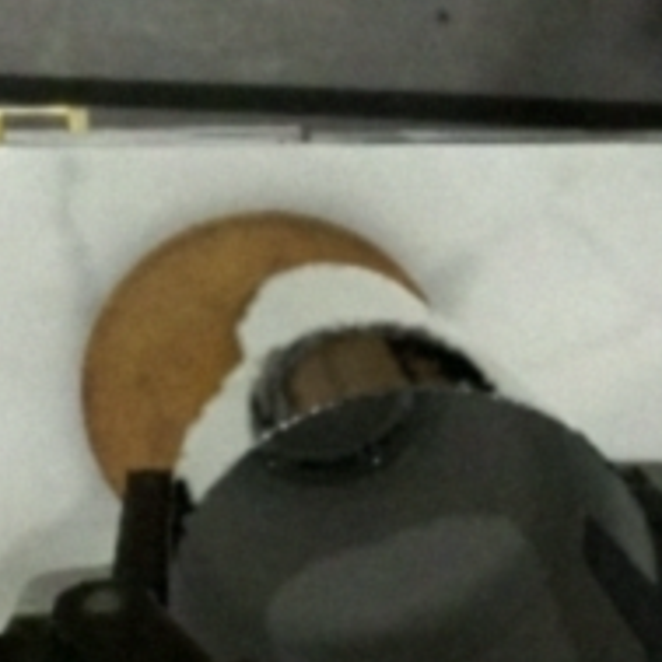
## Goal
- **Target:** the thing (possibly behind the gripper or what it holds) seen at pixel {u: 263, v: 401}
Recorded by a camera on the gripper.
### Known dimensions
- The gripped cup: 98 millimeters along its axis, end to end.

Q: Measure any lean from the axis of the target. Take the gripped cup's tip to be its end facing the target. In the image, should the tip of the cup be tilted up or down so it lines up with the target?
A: down

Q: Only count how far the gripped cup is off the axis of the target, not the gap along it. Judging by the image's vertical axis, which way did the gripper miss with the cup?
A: Up

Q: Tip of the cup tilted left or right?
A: Left

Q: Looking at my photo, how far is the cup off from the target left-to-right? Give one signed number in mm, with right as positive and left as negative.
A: +14 mm

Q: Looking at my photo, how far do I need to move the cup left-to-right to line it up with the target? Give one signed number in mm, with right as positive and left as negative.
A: -14 mm

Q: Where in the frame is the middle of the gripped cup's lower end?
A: (318, 375)

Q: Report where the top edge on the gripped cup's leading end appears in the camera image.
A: (322, 273)

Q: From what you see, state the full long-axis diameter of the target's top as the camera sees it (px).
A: 375 px

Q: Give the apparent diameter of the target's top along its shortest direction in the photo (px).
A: 358 px

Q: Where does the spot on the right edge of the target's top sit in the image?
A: (455, 407)

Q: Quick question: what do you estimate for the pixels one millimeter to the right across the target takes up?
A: 3.8

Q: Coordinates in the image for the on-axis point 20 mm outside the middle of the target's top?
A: (259, 423)

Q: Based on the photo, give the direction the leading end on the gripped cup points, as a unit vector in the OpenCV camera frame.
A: [0.00, -0.29, 0.96]

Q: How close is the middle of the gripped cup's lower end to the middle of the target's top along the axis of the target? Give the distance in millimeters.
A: Hard to tell from this far: roughly 28 to 57 mm. A closer look would settle it.

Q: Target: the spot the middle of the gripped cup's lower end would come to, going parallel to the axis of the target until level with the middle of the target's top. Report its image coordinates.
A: (318, 343)

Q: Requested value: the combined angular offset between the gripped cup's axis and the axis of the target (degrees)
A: 9 degrees
